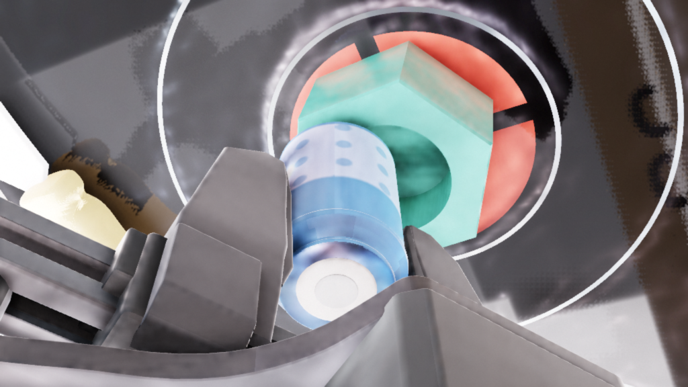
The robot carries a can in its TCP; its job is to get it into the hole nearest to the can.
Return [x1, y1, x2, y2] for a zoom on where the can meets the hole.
[170, 0, 530, 360]
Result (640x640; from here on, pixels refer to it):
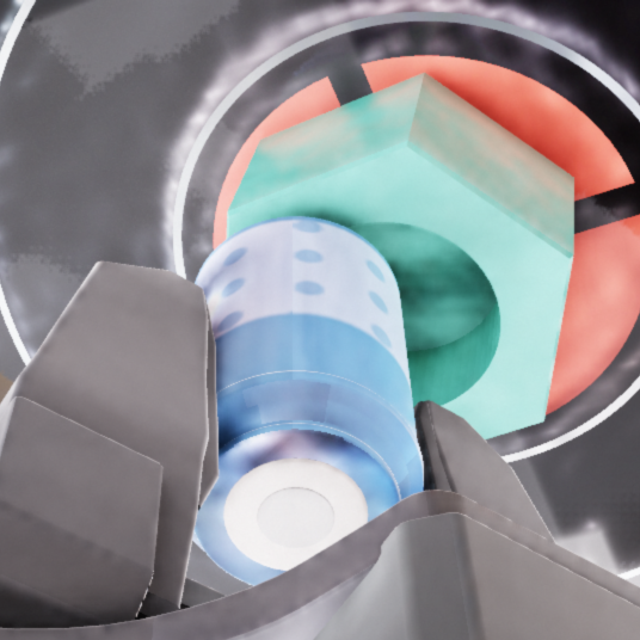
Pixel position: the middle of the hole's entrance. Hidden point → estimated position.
[388, 321]
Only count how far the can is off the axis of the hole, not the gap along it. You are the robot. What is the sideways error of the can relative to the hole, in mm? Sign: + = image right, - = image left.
-9.9 mm
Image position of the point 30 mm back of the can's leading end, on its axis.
[295, 482]
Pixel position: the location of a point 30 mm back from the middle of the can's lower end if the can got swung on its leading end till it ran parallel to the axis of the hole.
[238, 477]
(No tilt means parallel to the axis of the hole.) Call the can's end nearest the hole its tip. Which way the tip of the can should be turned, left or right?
It should be turned to the right.
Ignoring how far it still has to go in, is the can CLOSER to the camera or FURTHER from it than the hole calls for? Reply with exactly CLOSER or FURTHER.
CLOSER
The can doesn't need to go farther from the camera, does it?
Yes, it does.
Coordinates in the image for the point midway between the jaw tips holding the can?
[263, 406]
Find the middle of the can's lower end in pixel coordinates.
[295, 304]
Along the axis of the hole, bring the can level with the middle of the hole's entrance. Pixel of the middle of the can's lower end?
[300, 292]
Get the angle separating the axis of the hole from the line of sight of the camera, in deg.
31.2°
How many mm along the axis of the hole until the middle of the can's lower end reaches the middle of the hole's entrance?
2.7 mm
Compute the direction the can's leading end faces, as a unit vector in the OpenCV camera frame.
[-0.01, -0.54, 0.84]
